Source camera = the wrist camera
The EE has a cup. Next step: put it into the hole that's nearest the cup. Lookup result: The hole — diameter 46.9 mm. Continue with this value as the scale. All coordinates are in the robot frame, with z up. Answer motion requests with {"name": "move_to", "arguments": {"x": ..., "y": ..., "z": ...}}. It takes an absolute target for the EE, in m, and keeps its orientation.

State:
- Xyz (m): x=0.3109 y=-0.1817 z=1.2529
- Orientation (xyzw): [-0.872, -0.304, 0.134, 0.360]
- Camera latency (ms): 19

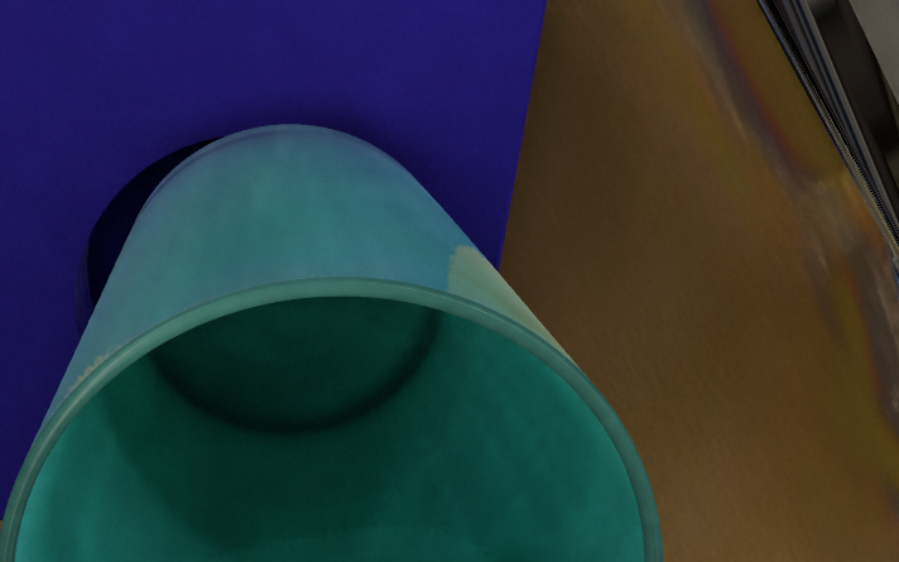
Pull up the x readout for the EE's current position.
0.3109 m
